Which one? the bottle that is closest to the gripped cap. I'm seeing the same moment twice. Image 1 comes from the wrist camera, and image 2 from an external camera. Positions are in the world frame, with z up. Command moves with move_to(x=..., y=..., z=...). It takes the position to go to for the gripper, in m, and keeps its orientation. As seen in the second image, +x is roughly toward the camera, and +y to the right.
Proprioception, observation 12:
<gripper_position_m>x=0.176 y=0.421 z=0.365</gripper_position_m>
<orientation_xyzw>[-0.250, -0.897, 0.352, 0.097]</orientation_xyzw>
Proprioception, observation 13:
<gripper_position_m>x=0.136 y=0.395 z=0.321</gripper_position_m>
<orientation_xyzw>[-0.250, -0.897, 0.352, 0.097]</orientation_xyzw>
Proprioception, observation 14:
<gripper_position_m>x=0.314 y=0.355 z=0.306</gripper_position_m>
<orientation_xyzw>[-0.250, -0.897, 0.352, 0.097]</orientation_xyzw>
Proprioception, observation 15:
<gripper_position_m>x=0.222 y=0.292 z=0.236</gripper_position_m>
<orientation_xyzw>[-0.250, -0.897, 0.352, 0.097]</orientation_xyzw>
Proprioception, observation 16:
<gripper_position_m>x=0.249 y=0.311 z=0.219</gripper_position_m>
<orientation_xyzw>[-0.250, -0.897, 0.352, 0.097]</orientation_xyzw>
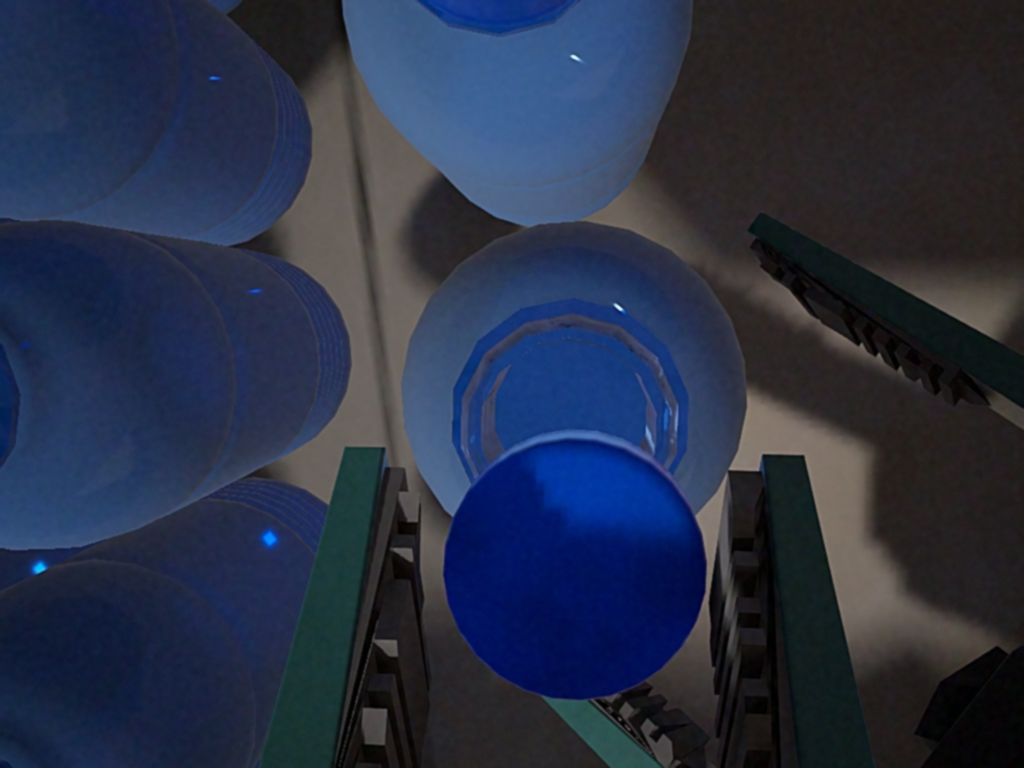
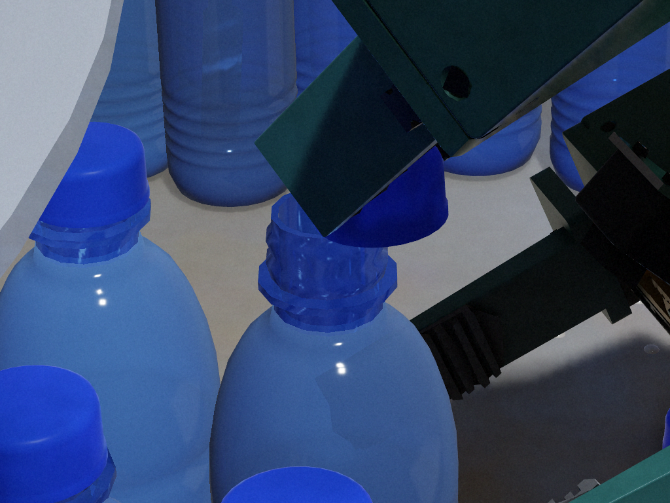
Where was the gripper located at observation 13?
x=0.136 y=0.395 z=0.321

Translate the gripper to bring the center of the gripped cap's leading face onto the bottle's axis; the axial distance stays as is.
move_to(x=0.243, y=0.298, z=0.219)

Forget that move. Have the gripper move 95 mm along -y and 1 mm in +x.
move_to(x=0.250, y=0.216, z=0.219)
